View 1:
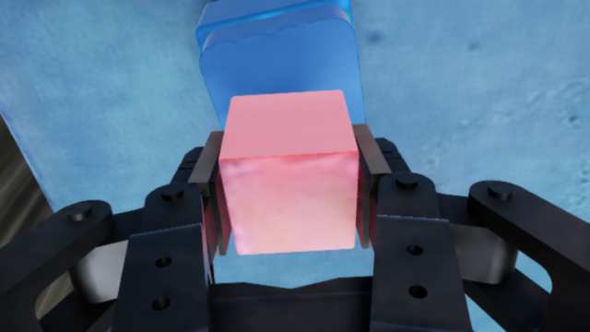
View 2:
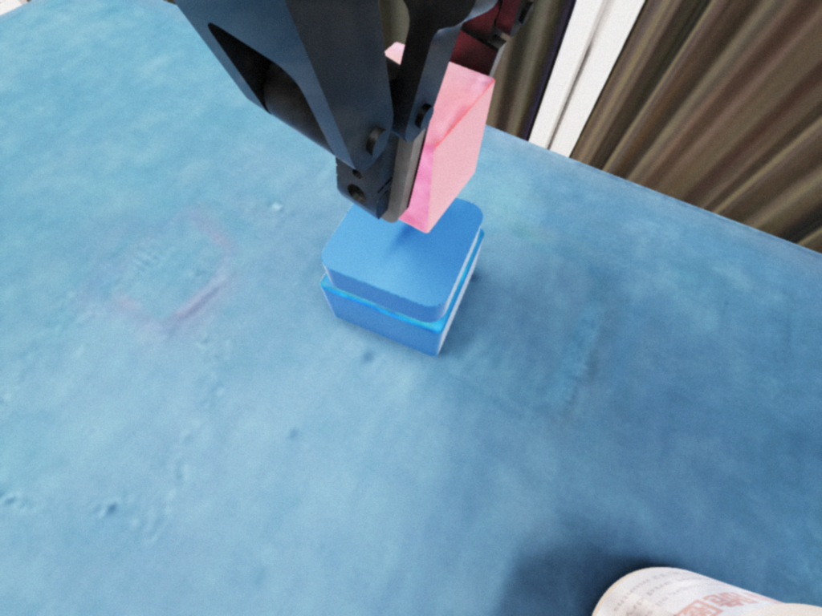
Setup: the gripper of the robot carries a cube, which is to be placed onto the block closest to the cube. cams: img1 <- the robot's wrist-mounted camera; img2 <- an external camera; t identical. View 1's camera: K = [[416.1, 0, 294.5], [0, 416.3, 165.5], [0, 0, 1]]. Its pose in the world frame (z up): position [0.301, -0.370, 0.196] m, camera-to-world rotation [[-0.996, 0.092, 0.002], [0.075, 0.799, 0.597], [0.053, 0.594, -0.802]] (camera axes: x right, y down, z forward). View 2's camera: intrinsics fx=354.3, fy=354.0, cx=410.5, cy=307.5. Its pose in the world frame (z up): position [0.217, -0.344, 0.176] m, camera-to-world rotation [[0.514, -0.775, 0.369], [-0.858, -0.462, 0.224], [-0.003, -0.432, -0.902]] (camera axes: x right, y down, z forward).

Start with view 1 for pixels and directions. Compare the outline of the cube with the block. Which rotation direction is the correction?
Counterclockwise

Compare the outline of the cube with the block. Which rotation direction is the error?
Clockwise

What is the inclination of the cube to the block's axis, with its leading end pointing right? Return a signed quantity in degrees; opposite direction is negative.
1

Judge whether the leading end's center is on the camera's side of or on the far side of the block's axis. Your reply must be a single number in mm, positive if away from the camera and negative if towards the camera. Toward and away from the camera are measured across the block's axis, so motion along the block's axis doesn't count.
-3.4

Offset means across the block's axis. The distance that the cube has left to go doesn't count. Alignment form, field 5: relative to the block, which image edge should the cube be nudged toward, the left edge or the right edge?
Right edge

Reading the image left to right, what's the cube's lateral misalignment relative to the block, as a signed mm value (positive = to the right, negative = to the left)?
-0.7 mm

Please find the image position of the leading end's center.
[290, 139]

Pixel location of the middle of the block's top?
[288, 103]

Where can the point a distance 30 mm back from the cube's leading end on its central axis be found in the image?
[291, 196]

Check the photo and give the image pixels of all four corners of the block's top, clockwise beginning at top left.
[191, 48], [353, 12], [369, 148], [237, 174]

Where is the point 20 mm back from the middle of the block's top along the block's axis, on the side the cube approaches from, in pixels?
[291, 128]

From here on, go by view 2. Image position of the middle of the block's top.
[404, 233]

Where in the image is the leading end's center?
[411, 182]

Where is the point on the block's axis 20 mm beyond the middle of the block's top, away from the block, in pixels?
[403, 203]

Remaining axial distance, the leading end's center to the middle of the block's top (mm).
32.2 mm

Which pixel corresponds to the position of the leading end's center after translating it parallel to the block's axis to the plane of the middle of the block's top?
[411, 235]

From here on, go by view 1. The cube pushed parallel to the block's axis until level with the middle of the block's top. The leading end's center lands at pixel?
[286, 95]

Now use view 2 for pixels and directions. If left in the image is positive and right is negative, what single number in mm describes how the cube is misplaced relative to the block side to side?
-3.2 mm

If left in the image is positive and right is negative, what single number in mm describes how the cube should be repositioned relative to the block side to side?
+3.2 mm
